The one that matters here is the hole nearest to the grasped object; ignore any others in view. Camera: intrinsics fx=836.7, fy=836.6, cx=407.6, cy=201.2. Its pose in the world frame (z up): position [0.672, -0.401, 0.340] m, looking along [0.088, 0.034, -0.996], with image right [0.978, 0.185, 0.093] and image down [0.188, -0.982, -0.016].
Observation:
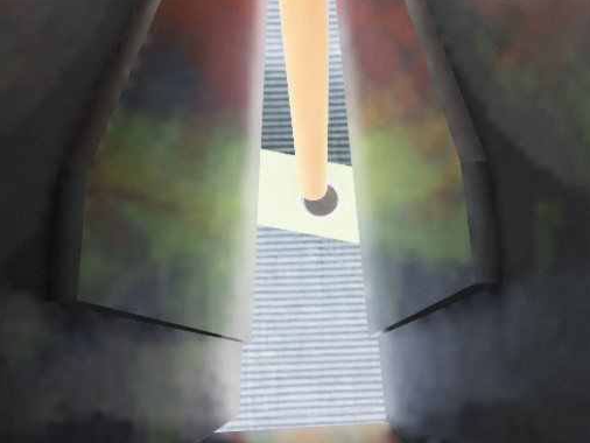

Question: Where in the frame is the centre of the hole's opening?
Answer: [320, 197]

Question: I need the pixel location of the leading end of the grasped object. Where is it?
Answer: [313, 187]

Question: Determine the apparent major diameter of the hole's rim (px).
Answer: 38 px

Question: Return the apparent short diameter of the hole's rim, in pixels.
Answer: 38 px

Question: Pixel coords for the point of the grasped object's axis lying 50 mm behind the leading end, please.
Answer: [310, 131]

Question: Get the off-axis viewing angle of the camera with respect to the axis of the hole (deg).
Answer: 1 deg

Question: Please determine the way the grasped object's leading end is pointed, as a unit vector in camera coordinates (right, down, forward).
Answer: [-0.10, 0.26, 0.96]

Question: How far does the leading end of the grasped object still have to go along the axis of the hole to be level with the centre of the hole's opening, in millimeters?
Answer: Can't tell exactly when looking along the axis: probably 15 to 44 mm. A side view would help.

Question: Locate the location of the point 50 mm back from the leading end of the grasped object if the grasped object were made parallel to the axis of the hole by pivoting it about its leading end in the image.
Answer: [309, 180]

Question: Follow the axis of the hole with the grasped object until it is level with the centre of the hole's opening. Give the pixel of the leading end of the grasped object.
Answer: [314, 190]

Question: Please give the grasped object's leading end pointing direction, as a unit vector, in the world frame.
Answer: [0.04, -0.24, -0.97]

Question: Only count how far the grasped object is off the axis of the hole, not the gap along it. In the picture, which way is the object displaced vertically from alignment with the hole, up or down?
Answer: Up

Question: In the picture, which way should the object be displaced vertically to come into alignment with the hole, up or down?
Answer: Down

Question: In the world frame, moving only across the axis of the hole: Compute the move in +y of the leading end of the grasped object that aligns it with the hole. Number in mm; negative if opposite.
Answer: -2.2

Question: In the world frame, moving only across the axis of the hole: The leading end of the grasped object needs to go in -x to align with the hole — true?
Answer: No

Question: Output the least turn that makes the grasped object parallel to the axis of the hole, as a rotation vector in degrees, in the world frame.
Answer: [14, 2, 0]

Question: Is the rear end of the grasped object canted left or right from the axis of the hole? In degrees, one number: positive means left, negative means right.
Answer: 0

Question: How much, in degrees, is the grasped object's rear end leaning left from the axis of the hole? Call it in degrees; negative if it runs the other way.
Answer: 0

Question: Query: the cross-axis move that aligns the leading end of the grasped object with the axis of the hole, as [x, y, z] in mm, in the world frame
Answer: [2.2, -2.2, 0.0]

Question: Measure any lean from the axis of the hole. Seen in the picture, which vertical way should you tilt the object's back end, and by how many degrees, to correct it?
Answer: Down, 14°

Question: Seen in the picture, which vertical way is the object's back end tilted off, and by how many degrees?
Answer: Up, 14°
